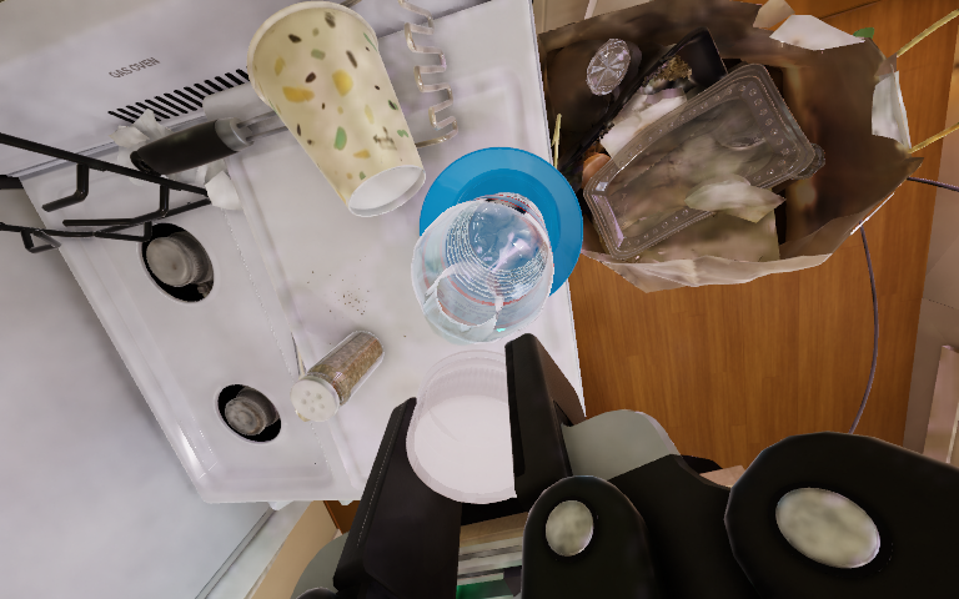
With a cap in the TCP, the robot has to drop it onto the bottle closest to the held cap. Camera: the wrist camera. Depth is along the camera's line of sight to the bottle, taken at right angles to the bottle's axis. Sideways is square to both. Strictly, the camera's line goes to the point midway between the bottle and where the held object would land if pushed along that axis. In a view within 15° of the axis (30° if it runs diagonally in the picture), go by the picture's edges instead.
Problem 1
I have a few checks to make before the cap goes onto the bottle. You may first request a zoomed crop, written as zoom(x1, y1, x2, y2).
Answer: zoom(320, 230, 590, 500)
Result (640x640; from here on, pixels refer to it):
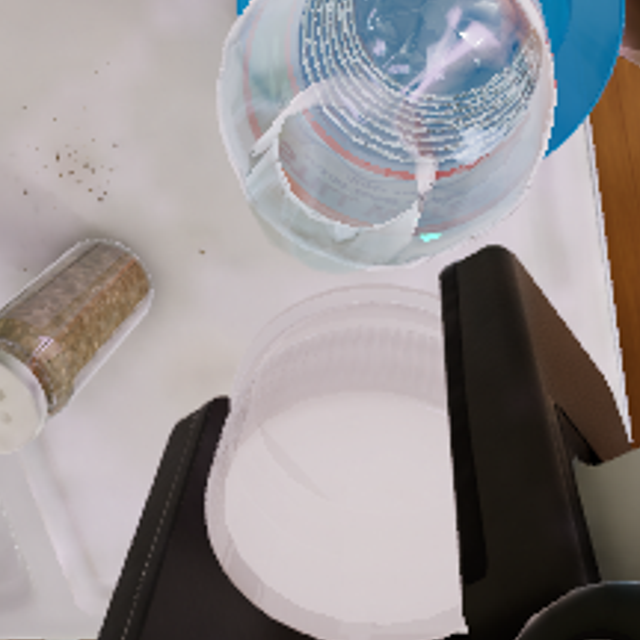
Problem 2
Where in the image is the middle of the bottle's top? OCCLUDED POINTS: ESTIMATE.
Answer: (333, 192)
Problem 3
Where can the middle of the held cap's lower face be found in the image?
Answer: (379, 413)
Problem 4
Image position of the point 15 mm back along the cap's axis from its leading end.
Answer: (368, 534)
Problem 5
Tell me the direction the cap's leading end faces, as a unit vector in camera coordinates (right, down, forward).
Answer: [0.06, -0.35, 0.93]
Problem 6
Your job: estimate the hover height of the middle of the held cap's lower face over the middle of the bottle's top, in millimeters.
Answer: 35.6 mm
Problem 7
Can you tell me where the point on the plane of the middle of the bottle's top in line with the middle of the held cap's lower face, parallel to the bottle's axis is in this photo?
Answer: (419, 255)
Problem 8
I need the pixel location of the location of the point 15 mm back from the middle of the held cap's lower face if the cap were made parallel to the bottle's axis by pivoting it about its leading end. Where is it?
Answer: (349, 529)
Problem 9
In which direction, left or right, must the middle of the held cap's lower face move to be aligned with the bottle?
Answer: Left
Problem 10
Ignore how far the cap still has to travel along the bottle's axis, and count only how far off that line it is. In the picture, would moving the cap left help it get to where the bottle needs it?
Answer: Yes
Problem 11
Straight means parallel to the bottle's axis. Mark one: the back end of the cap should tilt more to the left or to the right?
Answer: left
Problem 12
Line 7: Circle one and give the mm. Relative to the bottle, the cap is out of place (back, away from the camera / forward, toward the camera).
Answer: Back, away from the camera, 3.9 mm
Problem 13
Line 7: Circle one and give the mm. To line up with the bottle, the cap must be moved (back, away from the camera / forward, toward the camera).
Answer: Forward, toward the camera, 3.9 mm
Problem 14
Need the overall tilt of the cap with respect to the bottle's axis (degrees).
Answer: 6 degrees
